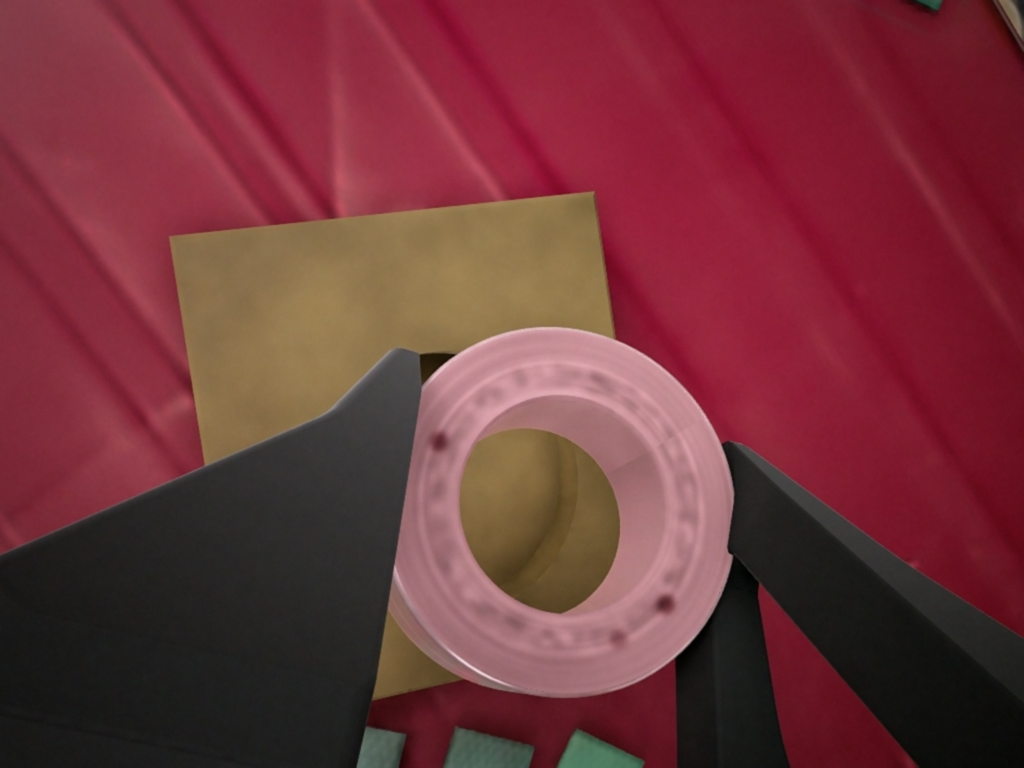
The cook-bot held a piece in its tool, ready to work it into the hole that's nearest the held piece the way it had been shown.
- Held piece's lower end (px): (529, 521)
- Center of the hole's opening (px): (450, 484)
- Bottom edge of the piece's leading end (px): (540, 692)
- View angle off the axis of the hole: 13°
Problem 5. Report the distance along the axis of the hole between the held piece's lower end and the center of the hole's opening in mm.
Unclear when looking along the axis: roughly 24 to 41 mm. A look from the side would help.
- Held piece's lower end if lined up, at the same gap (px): (503, 508)
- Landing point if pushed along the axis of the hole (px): (471, 495)
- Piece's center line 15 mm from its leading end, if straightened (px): (565, 538)
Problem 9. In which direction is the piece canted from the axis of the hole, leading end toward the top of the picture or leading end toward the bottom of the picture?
Down
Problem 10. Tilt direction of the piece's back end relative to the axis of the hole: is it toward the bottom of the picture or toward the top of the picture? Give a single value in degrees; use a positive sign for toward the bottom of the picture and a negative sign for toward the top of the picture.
-14
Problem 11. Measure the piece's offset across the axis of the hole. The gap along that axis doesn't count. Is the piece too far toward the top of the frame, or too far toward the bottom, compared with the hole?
Too far toward the bottom
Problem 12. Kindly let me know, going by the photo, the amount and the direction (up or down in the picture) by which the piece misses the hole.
Down, 1.7 mm
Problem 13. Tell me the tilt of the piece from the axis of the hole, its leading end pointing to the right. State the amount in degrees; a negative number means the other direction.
1
